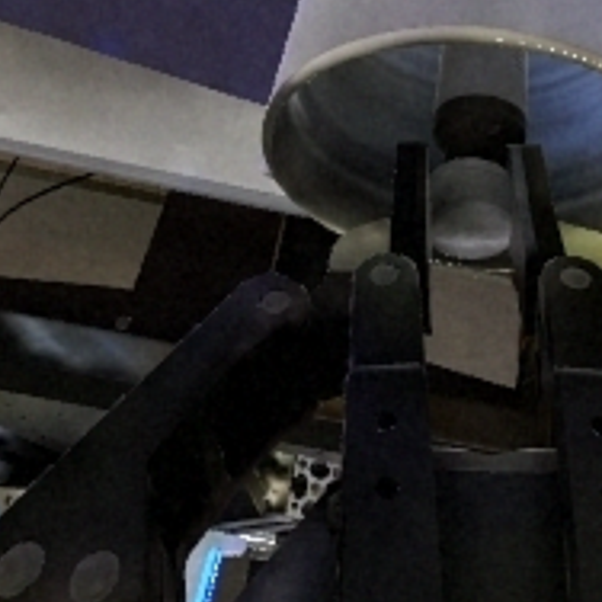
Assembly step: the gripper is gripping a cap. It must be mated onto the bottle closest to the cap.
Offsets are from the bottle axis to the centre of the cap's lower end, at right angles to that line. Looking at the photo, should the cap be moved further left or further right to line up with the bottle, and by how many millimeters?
Further right, 1 mm
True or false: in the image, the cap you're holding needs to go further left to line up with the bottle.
False
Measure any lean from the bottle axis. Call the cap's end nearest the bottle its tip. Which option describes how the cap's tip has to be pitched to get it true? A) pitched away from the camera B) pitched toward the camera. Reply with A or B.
B
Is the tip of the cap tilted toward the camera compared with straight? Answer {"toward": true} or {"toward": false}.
{"toward": false}
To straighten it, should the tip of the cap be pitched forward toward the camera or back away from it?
The tip should be pitched forward toward the camera.
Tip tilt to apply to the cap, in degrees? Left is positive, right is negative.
-5°
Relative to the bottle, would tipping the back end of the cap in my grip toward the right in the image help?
No
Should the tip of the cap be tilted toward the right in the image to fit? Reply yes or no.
yes
